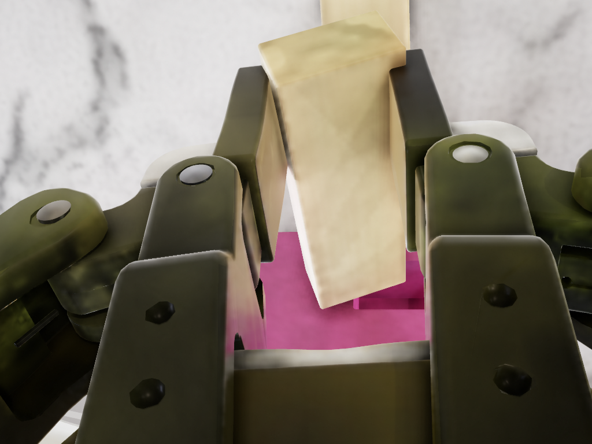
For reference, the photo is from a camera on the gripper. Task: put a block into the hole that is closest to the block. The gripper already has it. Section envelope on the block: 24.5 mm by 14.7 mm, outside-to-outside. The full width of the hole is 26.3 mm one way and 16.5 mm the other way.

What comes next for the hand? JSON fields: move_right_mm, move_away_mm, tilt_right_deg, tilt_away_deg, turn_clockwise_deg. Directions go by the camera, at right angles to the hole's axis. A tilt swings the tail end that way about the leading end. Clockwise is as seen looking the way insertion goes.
{"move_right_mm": 12.5, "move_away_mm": 0.7, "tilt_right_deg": 0, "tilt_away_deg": -1, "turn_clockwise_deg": 22}

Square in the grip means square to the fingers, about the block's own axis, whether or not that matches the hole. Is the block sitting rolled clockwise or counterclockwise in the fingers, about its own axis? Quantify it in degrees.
Counterclockwise, 17°

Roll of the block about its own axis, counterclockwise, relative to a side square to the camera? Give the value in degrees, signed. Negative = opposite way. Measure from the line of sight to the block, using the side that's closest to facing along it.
15

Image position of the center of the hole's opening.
(400, 284)

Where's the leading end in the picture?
(354, 275)

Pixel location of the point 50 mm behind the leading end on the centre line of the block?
(339, 141)

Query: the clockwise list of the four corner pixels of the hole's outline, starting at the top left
(354, 261), (445, 260), (449, 309), (353, 309)

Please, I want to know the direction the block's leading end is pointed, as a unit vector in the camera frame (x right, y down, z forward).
[0.14, 0.64, 0.75]

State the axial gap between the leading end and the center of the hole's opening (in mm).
6.7 mm

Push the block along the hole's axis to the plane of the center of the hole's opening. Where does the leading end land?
(356, 288)

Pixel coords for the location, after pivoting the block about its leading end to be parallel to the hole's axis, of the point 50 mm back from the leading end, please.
(338, 144)

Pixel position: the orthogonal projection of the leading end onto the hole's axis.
(399, 271)
